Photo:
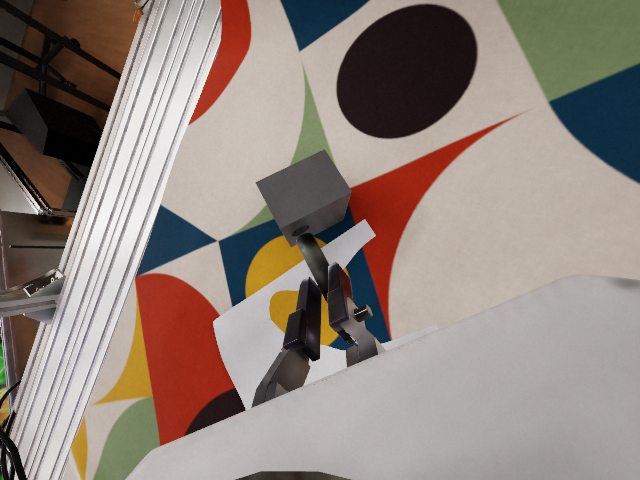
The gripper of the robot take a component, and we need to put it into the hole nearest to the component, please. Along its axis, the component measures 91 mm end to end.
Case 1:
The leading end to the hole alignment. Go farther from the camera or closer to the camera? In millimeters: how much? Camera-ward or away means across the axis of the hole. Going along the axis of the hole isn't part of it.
Hard to tell from this view: probably between 4.0 mm closer and 8.0 mm farther. I'd look again from closer, or from another side.
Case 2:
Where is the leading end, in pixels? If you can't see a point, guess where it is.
[302, 234]
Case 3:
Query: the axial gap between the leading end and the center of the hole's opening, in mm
3.0 mm
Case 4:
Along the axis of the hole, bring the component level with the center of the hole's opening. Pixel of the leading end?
[300, 231]
